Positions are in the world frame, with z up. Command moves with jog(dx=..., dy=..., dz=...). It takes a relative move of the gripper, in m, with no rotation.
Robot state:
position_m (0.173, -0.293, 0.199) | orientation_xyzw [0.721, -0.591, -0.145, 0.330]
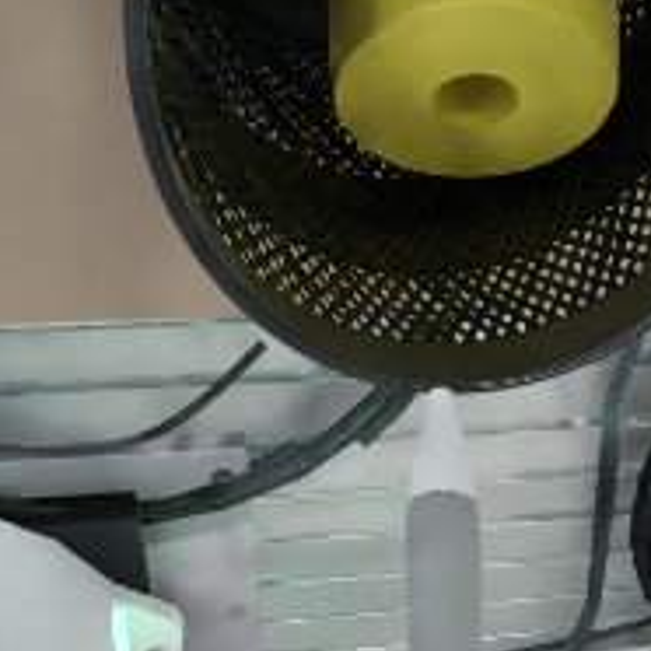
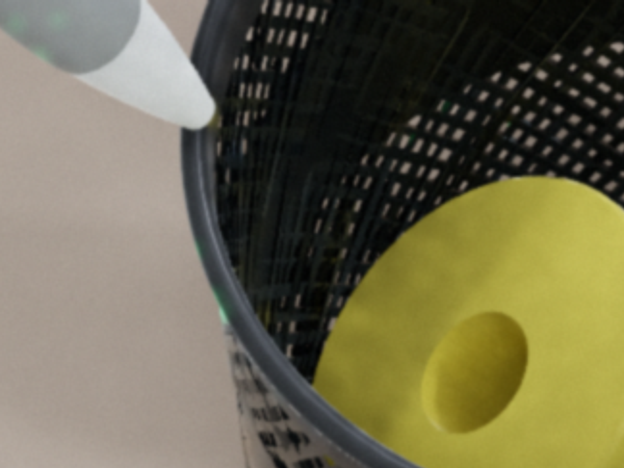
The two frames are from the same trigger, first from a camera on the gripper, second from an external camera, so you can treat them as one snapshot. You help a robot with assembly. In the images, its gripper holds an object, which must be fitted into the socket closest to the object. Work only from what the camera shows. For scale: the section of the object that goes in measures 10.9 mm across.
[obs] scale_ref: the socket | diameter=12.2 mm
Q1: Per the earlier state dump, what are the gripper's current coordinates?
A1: (0.173, -0.293, 0.199)
